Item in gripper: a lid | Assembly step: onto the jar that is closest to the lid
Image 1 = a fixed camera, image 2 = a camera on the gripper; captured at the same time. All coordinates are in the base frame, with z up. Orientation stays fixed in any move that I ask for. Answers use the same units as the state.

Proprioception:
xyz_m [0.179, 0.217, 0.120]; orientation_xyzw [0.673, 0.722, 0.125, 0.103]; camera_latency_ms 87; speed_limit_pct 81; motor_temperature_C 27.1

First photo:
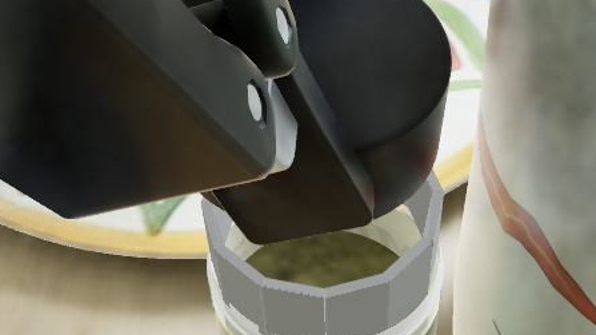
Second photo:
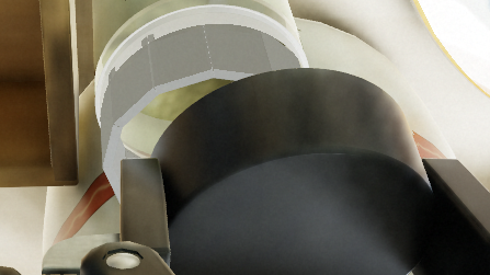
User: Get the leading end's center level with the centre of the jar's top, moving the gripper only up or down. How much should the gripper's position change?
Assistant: [0.000, 0.000, -0.007]
